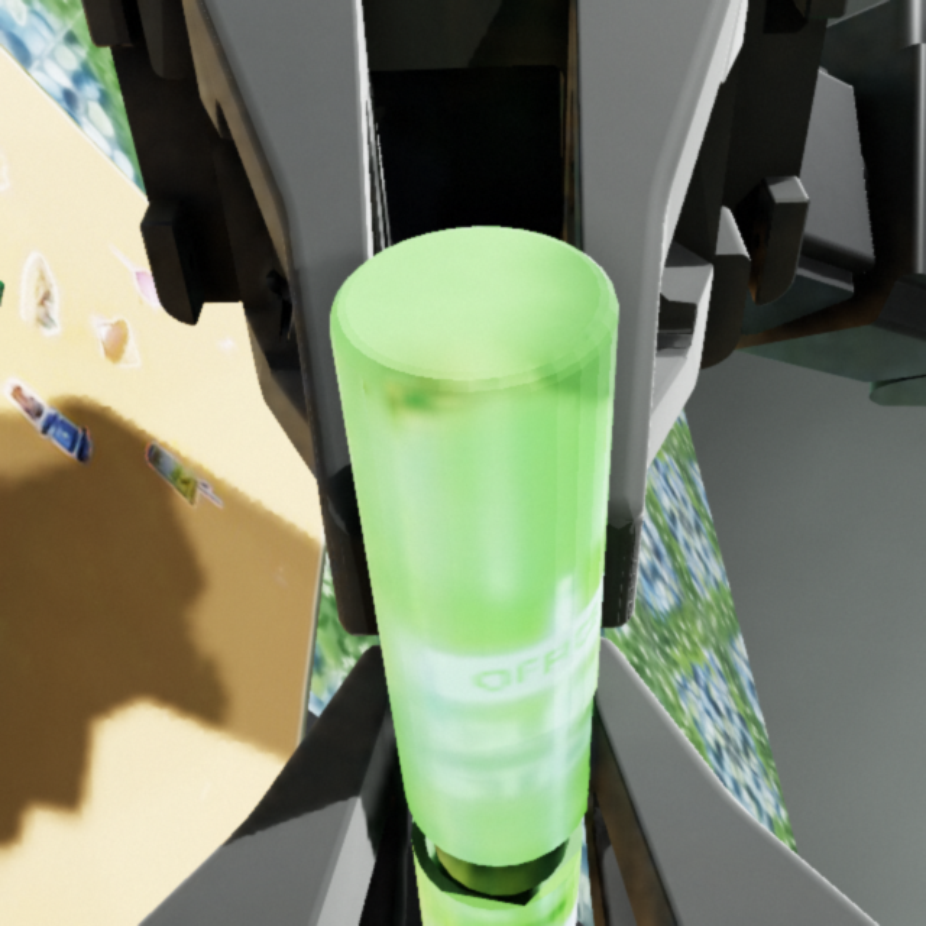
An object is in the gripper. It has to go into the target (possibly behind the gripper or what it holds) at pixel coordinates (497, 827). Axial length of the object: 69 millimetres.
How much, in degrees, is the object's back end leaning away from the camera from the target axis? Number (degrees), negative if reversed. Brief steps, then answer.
Leading end at (500, 829)
50 mm back along its center line: (483, 498)
If it were straight, that would be at (493, 490)
The difference has a component of 7.8 px towards the camera
At about 8.97 px/mm, that's 7.8 / 8.97 = 0.9 mm
Its back end leans asin(0.9 / 50) = 1° that way, so its leading end points away from the camera
=> -1
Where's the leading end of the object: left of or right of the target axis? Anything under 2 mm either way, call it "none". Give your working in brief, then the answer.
Leading end at (500, 829), target at (497, 827)
Gap along the axis ≈ 2.8 mm
Pushed straight in, it lands at (501, 842)
Its miss has a component of 3.8 px right
Scale that way ≈ 9.1 px/mm
Offset = 3.8 / 9.1 = 0.4 mm
=> none
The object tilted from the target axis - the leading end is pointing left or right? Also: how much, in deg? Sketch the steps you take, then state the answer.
Leading end at (500, 829)
50 mm back along its center line: (483, 498)
If it were straight, that would be at (493, 490)
The difference has a component of 9.7 px left
At about 13.05 px/mm, that's 9.7 / 13.05 = 0.7 mm
Its back end leans asin(0.7 / 50) = 1° that way, so its leading end points right
=> right, 1°
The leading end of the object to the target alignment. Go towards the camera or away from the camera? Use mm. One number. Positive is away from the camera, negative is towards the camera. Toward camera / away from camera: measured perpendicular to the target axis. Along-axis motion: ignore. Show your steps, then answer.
Leading end at (500, 829), target at (497, 827)
Gap along the axis ≈ 2.8 mm
Pushed straight in, it lands at (501, 842)
Its miss has a component of 15.2 px towards the camera
Scale that way ≈ 8.39 px/mm
Offset = 15.2 / 8.39 = 1.8 mm
=> 1.8
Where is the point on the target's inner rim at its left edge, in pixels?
(423, 828)
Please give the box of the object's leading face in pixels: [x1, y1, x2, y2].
[432, 768, 569, 895]
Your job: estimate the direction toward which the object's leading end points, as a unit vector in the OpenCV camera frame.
[0.05, 0.73, 0.68]
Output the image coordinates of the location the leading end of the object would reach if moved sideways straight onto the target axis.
(496, 813)
